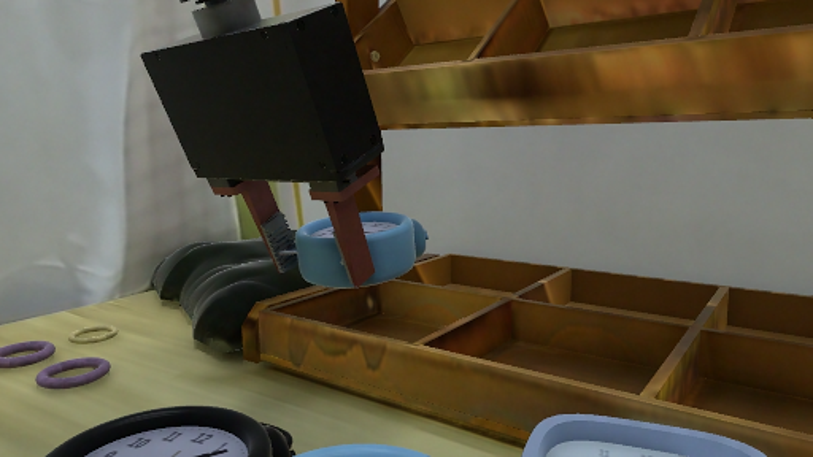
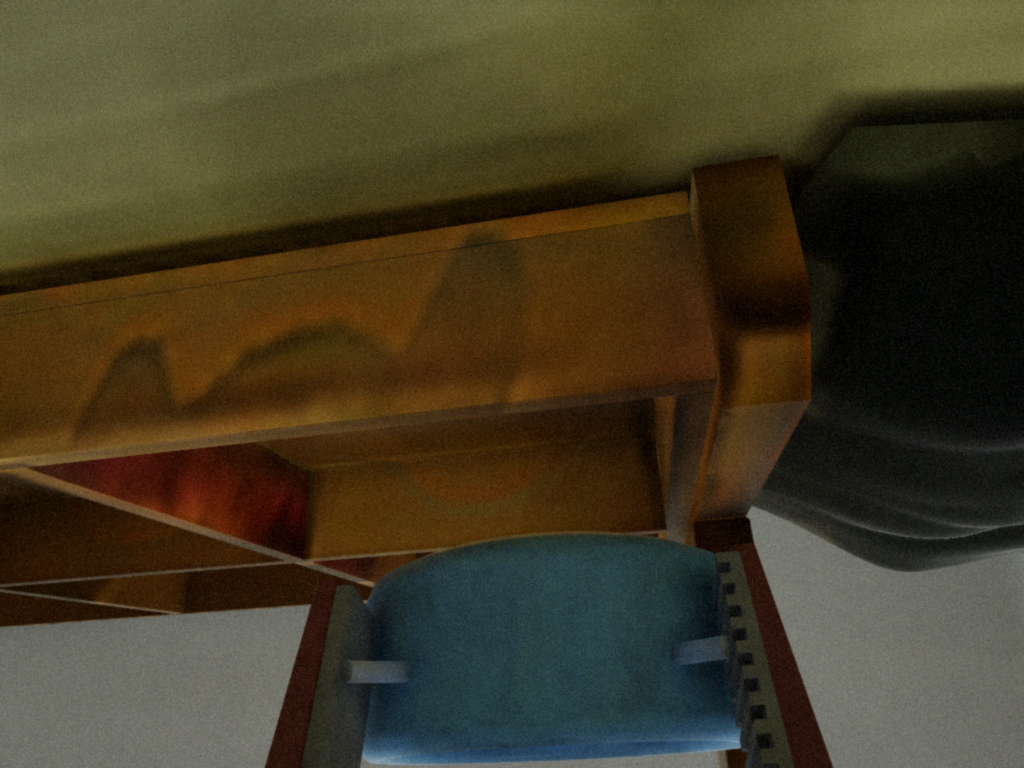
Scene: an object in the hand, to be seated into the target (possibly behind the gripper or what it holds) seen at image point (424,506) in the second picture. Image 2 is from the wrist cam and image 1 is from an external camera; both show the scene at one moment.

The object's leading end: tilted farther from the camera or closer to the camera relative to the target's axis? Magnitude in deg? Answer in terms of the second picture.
6.8 deg farther

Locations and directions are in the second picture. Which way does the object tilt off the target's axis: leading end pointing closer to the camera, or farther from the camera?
farther

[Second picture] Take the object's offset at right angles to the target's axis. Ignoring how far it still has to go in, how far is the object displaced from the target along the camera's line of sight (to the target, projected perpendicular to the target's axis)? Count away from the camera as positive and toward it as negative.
-4.7 mm

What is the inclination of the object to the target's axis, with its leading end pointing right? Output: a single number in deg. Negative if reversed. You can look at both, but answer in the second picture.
0.7

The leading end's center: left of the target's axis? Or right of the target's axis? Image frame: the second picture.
right

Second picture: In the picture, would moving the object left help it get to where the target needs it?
Yes

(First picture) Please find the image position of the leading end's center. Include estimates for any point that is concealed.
(359,272)

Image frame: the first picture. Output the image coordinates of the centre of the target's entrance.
(390,304)

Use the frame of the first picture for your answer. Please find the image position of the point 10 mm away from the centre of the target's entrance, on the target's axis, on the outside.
(390,290)

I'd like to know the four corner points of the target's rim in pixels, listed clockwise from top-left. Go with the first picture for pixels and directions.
(269,310), (375,277), (504,298), (412,343)

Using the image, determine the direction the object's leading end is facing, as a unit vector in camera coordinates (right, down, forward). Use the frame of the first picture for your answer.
[0.09, 0.97, 0.23]

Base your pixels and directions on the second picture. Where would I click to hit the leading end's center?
(551,578)

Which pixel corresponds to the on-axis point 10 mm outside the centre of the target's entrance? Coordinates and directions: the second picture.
(424,546)

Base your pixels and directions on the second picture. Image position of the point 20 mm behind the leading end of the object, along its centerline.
(557,667)

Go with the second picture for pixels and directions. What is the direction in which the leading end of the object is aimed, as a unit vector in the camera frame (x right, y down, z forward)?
[-0.04, -0.87, 0.49]

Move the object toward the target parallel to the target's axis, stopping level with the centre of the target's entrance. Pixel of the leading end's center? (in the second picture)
(545,497)

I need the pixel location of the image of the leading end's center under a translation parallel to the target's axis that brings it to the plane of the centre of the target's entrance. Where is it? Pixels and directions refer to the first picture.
(359,297)

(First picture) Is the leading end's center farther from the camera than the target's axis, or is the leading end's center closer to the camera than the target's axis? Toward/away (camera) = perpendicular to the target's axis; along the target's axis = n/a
farther

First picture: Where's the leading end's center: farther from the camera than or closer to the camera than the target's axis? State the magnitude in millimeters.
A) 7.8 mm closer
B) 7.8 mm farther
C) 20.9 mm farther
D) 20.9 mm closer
C
